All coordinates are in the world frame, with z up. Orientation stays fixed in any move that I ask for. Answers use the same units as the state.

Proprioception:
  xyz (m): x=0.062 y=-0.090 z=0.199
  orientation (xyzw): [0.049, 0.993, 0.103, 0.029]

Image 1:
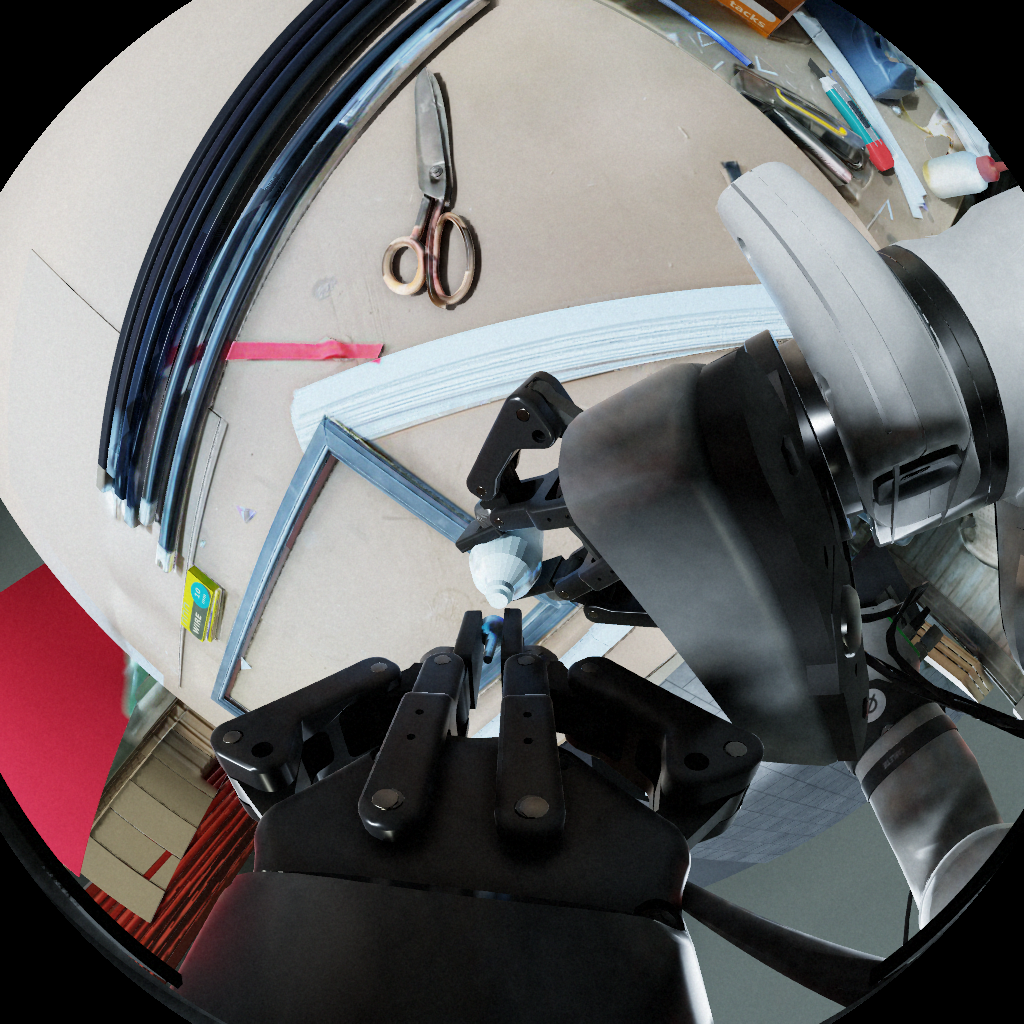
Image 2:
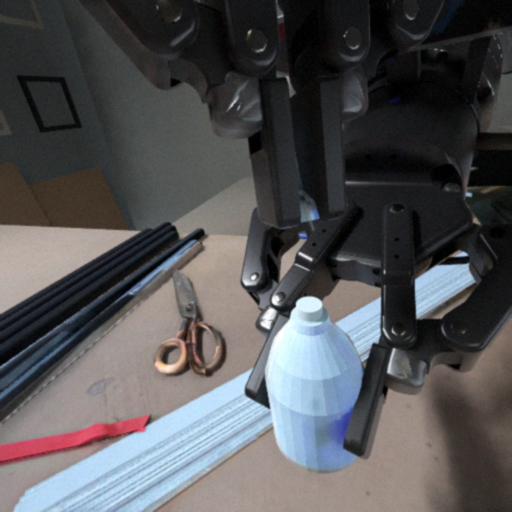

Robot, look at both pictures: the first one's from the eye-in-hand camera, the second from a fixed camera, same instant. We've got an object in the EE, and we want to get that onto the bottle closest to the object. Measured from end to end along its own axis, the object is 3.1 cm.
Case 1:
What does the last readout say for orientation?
[0.049, 0.993, 0.103, 0.029]

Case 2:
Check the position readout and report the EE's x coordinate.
0.062

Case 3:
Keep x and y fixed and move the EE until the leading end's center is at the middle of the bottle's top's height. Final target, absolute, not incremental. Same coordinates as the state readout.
x=0.062 y=-0.090 z=0.171
